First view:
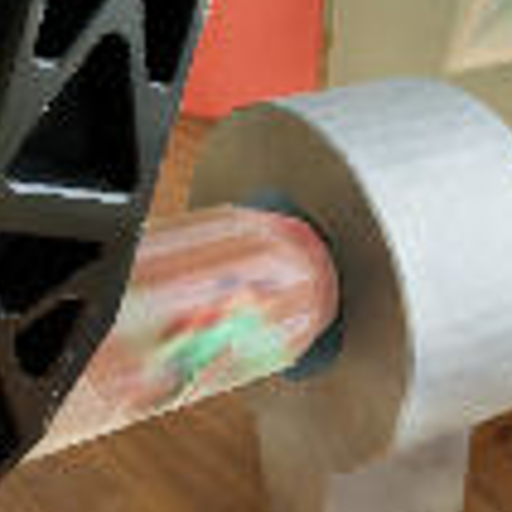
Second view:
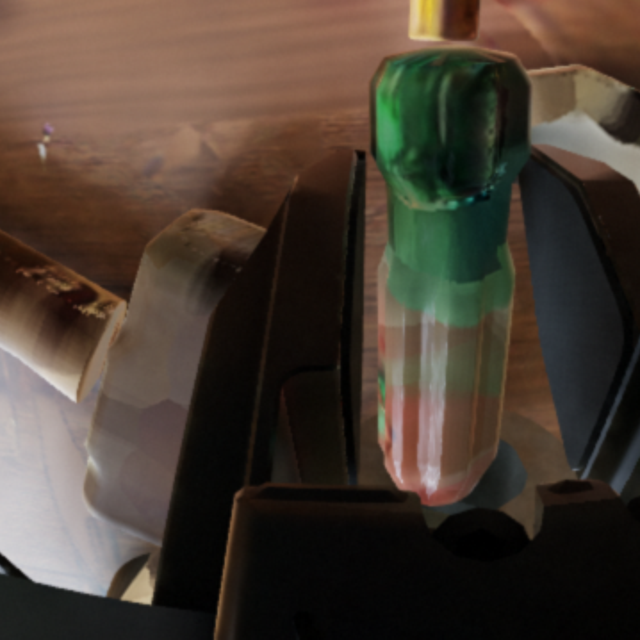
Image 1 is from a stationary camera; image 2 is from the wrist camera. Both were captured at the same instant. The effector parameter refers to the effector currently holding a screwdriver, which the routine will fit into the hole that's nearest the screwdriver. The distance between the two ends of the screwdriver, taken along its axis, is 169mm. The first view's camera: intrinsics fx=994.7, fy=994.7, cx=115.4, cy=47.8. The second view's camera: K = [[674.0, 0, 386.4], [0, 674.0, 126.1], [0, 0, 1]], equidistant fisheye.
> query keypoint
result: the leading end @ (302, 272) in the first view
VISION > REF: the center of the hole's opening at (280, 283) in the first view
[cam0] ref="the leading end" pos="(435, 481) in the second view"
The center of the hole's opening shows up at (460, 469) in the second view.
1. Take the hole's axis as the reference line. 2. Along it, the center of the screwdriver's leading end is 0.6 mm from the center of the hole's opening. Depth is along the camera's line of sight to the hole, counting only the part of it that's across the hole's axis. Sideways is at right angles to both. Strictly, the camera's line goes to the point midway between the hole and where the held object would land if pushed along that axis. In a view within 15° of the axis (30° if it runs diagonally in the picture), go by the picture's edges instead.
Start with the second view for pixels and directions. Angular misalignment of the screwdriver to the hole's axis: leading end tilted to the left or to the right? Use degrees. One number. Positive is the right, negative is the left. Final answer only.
3
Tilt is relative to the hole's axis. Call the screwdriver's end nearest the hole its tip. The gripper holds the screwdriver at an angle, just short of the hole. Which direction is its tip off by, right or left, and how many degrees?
Right, 3 degrees
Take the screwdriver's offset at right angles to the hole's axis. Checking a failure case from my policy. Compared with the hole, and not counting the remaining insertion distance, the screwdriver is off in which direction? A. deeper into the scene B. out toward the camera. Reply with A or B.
B
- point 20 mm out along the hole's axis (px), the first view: (155, 318)
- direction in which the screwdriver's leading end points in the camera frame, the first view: [0.86, -0.14, 0.49]
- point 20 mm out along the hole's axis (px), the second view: (473, 392)
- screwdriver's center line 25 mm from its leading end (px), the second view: (442, 381)
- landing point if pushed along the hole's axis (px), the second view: (435, 484)
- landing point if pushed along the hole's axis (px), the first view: (306, 271)
